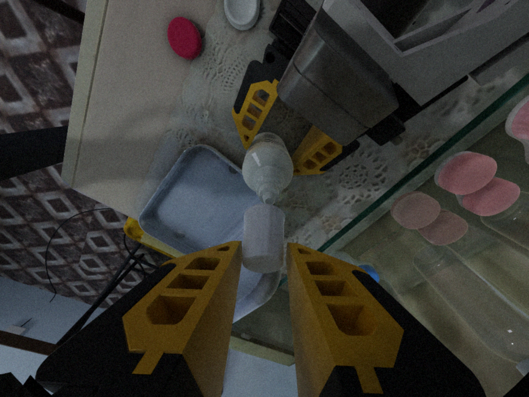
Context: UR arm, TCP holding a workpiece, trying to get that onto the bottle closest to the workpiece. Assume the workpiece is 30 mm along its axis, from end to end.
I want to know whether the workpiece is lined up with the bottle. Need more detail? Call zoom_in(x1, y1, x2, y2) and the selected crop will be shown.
zoom_in(210, 180, 310, 280)
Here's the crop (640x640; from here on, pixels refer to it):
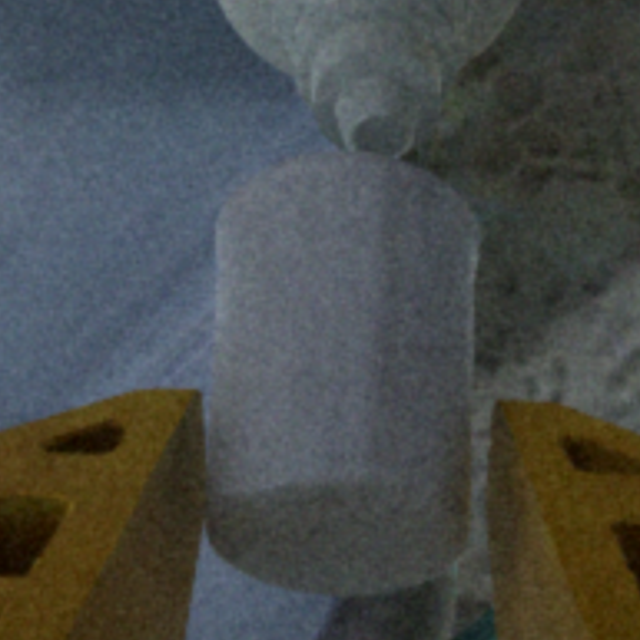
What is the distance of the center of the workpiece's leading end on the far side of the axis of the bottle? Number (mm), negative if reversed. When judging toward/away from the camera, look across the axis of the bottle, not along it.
8.1
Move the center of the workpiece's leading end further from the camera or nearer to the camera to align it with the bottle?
Nearer
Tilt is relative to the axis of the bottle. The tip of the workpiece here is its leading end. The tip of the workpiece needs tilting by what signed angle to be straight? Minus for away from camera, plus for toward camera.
-14°
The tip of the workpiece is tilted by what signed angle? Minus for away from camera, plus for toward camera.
+14°
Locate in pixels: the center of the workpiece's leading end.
[347, 239]
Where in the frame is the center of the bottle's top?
[378, 138]
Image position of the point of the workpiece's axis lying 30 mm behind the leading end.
[335, 543]
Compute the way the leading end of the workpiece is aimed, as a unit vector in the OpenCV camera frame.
[0.03, -0.69, 0.72]
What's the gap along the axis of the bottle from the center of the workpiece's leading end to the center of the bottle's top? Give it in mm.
5.3 mm
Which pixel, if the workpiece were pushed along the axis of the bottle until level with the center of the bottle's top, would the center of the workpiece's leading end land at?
[347, 208]
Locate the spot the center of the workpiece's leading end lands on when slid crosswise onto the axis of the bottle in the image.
[379, 167]
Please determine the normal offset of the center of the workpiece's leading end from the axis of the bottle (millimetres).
8.6 mm
